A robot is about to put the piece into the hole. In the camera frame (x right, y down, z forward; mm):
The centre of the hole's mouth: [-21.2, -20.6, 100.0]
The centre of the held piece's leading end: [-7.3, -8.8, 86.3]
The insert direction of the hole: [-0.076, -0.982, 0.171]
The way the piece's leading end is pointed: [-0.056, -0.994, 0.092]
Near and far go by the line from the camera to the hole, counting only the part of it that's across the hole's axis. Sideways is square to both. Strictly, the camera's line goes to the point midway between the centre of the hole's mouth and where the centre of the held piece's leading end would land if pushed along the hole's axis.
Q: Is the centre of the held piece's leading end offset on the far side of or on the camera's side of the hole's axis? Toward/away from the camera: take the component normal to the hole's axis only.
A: camera's side
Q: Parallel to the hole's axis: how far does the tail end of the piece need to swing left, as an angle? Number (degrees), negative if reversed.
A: -0.5
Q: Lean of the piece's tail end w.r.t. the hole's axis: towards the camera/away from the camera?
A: away
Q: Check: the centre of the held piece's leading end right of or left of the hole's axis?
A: right
